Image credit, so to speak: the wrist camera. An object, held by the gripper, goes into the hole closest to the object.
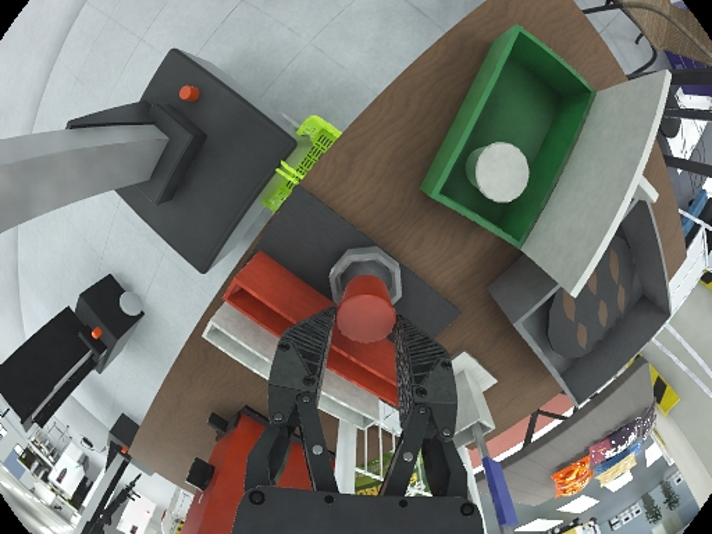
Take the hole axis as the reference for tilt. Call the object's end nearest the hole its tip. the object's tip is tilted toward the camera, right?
yes
